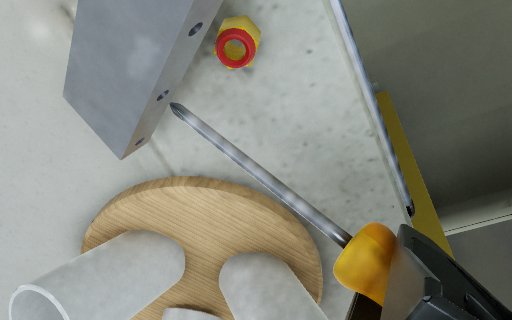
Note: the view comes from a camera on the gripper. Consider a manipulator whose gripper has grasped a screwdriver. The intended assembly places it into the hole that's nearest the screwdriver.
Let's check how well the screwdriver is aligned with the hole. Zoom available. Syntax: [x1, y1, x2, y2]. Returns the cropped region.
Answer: [120, 70, 220, 170]
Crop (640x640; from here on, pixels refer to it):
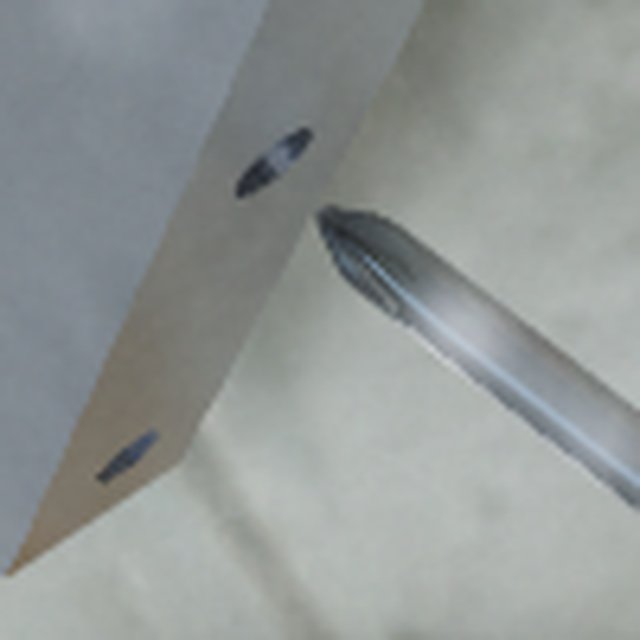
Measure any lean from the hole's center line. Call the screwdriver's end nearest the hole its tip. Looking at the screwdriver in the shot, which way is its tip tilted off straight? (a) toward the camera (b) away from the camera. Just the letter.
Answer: b
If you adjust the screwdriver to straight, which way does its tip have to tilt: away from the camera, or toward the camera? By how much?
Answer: Toward the camera, 22 degrees
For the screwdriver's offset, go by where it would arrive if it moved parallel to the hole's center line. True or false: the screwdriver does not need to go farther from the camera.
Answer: True
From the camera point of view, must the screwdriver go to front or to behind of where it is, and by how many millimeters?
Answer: To front, 8 mm
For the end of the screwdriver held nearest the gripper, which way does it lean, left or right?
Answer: right
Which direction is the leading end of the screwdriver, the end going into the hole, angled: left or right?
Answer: left
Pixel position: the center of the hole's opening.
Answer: (273, 163)
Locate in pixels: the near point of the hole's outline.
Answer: (264, 152)
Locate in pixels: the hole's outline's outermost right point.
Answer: (311, 129)
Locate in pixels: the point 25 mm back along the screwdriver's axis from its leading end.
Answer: (557, 399)
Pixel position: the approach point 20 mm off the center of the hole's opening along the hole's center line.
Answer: (467, 375)
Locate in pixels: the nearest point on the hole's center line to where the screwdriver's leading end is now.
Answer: (299, 191)
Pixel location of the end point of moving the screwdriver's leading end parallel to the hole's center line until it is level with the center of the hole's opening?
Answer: (294, 184)
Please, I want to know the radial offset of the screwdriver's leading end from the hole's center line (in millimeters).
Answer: 8 mm
